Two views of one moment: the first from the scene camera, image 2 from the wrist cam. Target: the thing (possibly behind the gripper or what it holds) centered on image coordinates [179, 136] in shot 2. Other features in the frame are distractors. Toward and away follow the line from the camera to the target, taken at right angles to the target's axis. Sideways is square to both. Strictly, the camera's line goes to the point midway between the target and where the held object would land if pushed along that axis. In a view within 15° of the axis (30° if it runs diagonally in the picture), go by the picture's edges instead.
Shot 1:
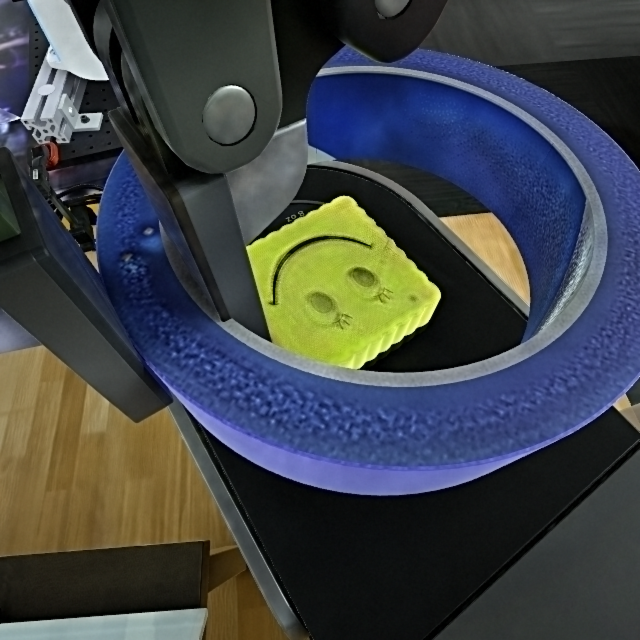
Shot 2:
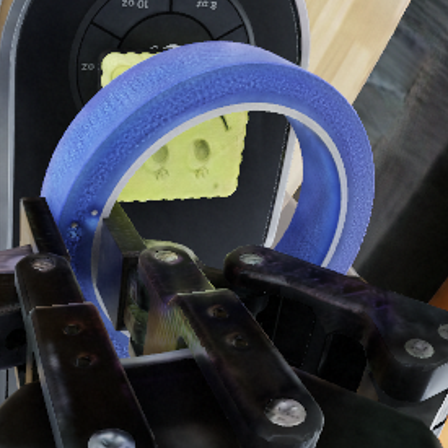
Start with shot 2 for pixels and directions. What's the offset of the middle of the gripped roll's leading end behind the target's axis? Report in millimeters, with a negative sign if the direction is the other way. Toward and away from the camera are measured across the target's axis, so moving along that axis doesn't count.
11.5
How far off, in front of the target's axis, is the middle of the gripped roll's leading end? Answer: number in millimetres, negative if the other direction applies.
-11.5
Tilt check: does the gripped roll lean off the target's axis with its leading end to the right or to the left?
left
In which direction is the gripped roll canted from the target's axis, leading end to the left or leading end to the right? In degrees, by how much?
left, 4 degrees
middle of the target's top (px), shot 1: (327, 278)
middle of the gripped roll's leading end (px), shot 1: (365, 263)
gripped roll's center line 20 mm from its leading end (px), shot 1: (375, 200)
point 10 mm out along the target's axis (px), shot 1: (328, 258)
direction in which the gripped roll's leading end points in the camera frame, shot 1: [-0.01, 0.51, 0.86]
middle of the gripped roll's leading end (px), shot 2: (198, 202)
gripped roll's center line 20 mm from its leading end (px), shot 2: (223, 233)
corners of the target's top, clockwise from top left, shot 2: (110, 64), (256, 63), (236, 197), (100, 204)
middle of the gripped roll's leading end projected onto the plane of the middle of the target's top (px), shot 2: (178, 171)
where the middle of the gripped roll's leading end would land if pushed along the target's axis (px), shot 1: (358, 307)
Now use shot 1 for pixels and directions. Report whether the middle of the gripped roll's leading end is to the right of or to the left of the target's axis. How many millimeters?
right, 9.7 mm
